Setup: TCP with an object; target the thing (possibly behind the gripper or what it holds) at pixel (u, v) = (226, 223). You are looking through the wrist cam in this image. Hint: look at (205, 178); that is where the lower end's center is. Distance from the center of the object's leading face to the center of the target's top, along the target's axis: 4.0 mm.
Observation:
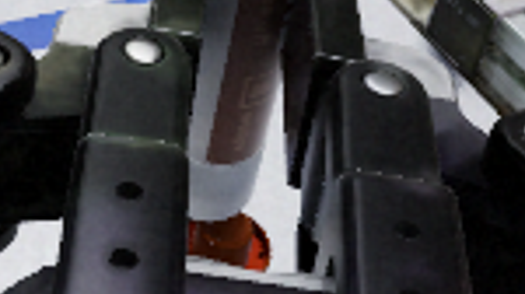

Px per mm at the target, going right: 5.6
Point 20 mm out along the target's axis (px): (243, 144)
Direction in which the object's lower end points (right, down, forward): [-0.08, 0.72, 0.69]
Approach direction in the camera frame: [-0.11, 0.82, 0.56]
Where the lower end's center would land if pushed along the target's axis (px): (202, 193)

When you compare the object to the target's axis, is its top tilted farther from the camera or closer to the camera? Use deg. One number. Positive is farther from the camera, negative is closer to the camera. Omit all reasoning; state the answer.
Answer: -10

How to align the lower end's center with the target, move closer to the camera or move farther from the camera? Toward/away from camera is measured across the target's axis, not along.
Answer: Closer
